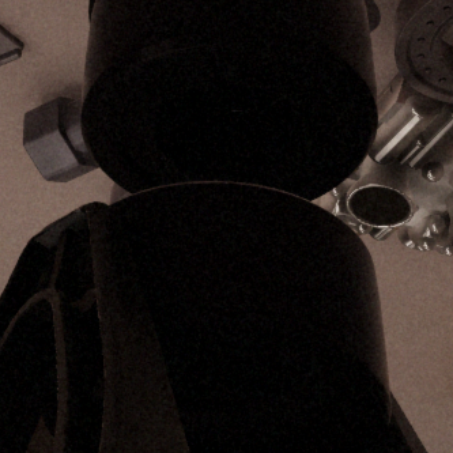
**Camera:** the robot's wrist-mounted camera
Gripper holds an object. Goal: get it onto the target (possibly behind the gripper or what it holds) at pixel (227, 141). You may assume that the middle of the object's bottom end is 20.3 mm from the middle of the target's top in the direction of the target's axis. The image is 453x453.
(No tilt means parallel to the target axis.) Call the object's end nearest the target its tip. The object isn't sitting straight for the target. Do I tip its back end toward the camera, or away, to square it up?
Away
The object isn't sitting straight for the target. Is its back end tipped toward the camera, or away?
Toward
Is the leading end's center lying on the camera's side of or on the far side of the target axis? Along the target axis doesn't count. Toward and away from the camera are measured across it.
far side
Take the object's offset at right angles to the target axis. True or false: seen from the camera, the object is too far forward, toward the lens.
False
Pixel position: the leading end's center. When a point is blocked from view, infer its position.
(214,275)
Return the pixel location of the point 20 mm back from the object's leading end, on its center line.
(212,402)
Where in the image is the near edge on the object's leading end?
(214,173)
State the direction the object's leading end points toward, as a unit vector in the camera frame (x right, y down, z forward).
[0.06, -0.76, 0.64]
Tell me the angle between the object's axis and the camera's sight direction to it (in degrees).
55.2°
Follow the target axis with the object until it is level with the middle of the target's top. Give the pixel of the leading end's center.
(215,161)
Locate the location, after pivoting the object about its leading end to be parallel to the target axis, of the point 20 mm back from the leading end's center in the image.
(213,407)
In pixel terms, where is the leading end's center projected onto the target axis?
(227,257)
